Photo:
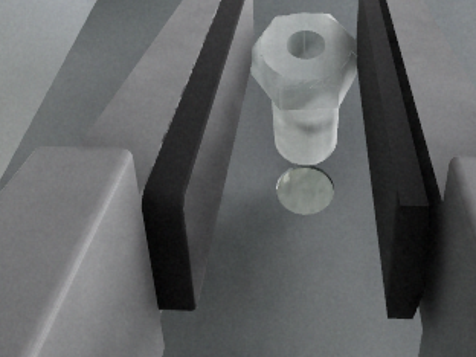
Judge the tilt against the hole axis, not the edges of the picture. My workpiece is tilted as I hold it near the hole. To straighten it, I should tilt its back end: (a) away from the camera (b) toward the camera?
a
